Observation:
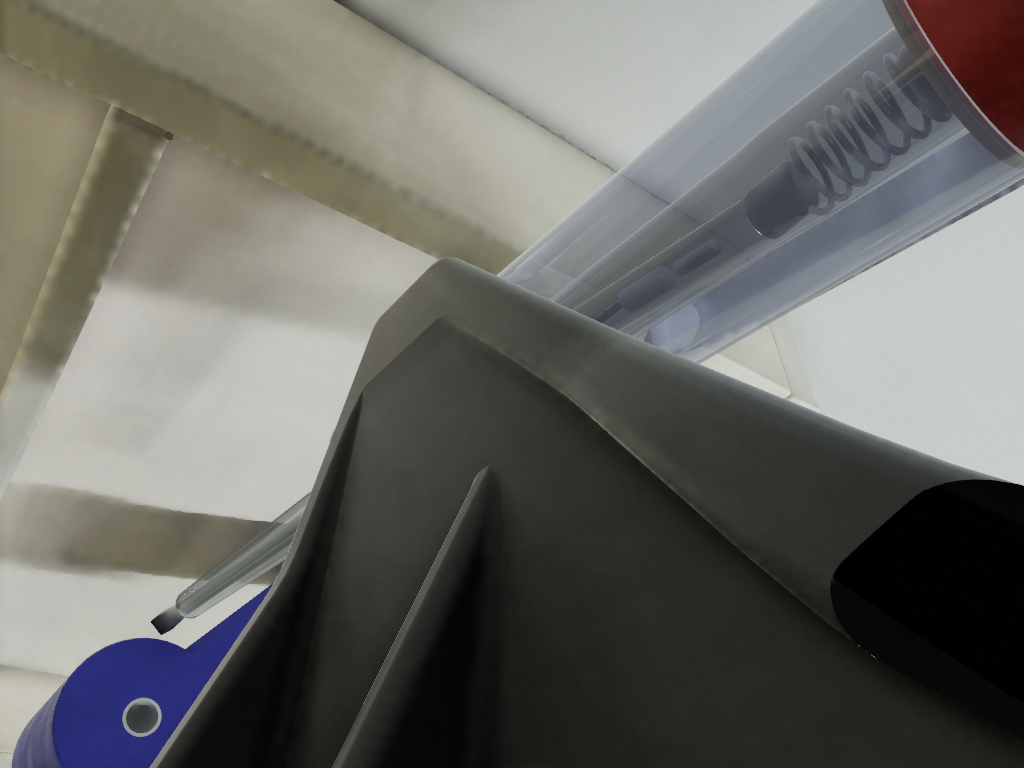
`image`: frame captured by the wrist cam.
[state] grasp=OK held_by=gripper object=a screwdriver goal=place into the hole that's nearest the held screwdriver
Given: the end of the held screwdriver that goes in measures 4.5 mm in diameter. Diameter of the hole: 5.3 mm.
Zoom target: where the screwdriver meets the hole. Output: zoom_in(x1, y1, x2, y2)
zoom_in(0, 510, 240, 750)
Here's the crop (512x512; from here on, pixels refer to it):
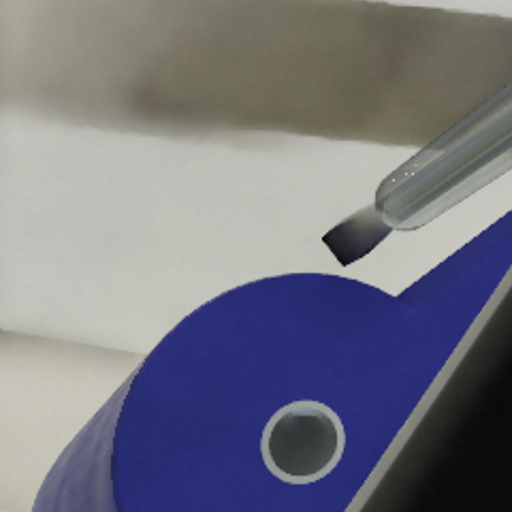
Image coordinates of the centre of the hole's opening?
[303, 441]
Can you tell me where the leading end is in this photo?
[334, 250]
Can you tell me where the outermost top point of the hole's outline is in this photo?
[311, 408]
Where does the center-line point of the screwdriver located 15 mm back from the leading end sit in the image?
[406, 199]
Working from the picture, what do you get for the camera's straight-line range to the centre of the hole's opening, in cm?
17.2 cm
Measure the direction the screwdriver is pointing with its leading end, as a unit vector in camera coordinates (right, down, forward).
[-0.61, 0.43, 0.67]
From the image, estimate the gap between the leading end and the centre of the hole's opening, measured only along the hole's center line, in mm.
20.0
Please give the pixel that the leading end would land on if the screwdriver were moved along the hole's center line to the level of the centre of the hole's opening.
[259, 326]
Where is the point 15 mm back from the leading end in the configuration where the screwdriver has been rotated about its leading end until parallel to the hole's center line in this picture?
[401, 184]
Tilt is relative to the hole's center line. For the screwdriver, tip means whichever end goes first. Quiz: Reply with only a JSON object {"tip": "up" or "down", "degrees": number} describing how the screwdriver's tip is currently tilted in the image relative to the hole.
{"tip": "up", "degrees": 4}
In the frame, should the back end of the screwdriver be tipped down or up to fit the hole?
up
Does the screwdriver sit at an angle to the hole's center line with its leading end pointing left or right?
Left
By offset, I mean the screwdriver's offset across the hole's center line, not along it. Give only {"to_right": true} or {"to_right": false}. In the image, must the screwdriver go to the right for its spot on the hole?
{"to_right": true}
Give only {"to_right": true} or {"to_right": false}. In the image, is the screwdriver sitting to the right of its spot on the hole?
{"to_right": false}
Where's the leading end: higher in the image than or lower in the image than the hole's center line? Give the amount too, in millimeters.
8.3 mm higher
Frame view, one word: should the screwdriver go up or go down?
down
